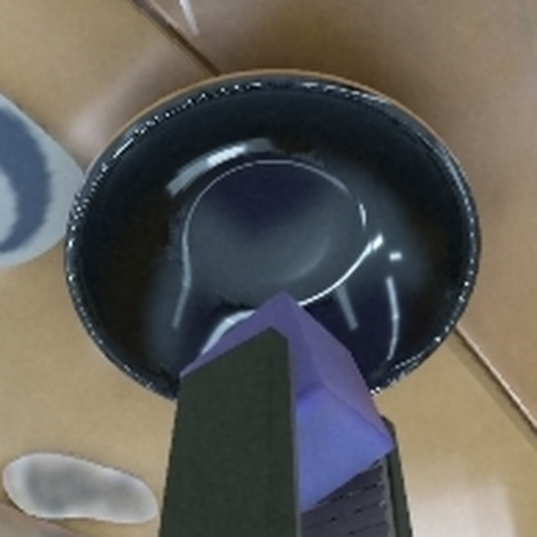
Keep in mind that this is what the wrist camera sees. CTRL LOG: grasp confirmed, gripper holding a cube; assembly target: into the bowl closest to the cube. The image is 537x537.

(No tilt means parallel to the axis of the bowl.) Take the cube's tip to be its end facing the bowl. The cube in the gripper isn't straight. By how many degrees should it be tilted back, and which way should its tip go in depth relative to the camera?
3°, tip toward the camera

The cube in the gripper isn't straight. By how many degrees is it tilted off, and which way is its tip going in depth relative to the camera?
3°, tip away from the camera

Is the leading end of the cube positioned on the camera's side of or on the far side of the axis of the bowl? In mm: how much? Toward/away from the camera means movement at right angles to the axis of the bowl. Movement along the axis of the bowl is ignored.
Far side, 9.1 mm

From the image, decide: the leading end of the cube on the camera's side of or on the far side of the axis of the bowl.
Far side

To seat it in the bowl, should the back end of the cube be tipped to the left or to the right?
left

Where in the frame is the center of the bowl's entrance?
(276, 284)

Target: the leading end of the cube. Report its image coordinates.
(268, 362)

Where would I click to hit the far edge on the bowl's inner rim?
(286, 413)

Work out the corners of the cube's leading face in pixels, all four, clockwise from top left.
(177, 372), (281, 286), (354, 353), (257, 425)

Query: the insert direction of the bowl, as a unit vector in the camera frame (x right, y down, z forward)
[-0.06, -0.73, 0.68]

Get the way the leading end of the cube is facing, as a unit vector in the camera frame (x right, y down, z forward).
[-0.22, -0.67, 0.71]

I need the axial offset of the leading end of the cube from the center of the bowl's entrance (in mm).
16.2 mm

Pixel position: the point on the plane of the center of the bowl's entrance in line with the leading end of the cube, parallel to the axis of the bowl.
(264, 315)

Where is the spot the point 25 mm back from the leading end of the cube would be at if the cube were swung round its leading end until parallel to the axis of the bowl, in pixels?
(274, 454)
